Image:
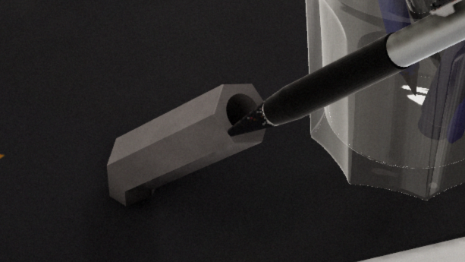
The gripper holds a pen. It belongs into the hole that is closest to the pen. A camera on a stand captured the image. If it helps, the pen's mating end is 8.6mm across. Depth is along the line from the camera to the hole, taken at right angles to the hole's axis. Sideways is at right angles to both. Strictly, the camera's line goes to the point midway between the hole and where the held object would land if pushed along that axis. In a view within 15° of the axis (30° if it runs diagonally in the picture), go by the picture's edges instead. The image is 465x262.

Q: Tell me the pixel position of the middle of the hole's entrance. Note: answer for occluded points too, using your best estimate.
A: x=243, y=112
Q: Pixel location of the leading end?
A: x=230, y=132
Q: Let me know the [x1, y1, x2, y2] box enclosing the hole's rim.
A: [226, 93, 259, 132]
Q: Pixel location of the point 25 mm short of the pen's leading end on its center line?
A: x=286, y=105
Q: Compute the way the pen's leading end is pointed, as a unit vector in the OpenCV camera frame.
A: [-0.54, 0.26, 0.80]
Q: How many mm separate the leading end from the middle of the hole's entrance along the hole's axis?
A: 2 mm
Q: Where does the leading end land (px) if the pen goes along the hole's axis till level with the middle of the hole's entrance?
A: x=227, y=134
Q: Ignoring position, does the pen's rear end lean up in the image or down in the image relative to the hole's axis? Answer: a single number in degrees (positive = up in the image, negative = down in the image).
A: +1
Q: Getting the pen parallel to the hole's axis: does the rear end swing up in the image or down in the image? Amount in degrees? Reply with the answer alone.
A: 1 deg down
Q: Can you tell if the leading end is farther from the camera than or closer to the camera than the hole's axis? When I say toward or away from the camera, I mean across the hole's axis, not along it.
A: closer
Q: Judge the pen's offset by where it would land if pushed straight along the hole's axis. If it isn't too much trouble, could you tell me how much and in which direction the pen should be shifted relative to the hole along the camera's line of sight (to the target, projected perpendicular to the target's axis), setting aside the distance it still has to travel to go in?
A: 8 mm away from the camera
